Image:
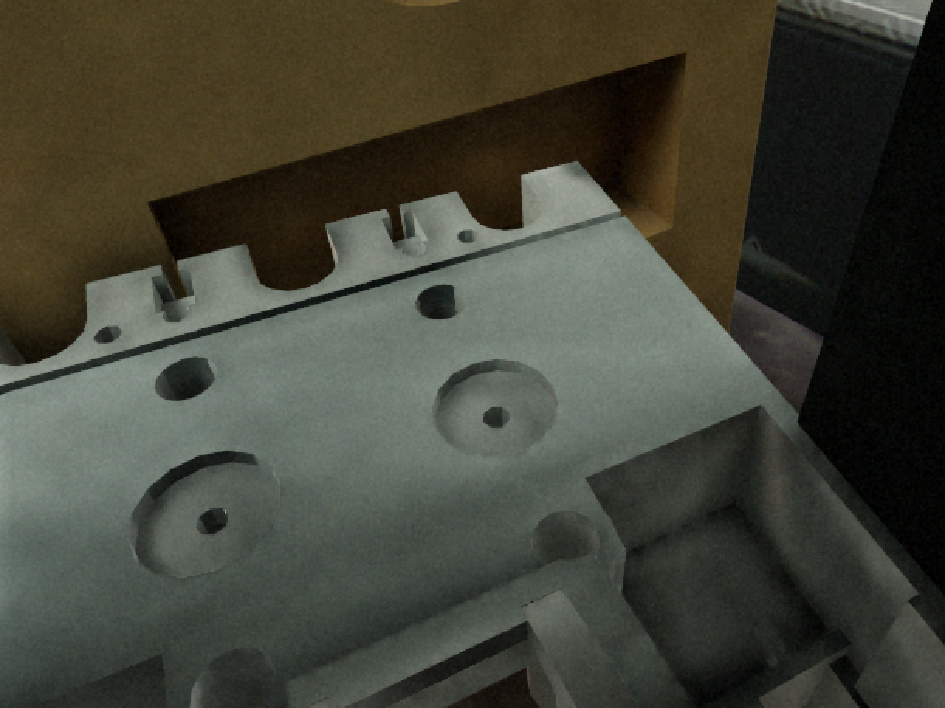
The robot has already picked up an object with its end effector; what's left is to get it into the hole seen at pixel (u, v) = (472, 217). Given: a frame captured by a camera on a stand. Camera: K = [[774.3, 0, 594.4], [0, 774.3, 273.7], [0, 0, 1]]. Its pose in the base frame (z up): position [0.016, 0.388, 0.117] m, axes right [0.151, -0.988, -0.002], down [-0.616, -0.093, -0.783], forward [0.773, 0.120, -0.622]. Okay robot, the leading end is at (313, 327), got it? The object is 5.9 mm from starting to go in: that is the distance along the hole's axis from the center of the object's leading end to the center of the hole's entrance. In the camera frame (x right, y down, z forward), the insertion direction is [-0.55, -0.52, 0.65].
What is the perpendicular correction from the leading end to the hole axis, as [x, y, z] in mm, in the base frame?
[17.4, -19.3, 3.9]
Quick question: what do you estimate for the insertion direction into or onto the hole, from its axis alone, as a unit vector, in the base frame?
[0.74, 0.67, 0.00]
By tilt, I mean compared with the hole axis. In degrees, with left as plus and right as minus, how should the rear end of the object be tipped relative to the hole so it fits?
-7°
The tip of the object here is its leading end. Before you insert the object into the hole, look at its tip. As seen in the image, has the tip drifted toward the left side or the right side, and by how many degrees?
The right side, 7 degrees
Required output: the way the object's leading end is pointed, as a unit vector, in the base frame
[0.81, 0.58, 0.06]
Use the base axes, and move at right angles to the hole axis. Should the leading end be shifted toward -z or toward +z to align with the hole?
+z
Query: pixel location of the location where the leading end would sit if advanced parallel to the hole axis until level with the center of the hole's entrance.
(300, 302)
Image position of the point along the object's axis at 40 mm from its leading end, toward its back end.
(403, 599)
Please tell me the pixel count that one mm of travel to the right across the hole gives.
6.9
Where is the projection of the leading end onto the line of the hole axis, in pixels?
(491, 237)
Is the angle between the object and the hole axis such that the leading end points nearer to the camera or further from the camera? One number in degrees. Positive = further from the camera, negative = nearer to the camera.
-1
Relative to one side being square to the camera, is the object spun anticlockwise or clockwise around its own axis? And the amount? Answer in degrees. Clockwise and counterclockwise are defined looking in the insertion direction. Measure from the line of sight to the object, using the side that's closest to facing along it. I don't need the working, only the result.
Clockwise, 1°
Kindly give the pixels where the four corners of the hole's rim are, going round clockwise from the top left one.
(146, 202), (686, 51), (673, 227), (233, 403)
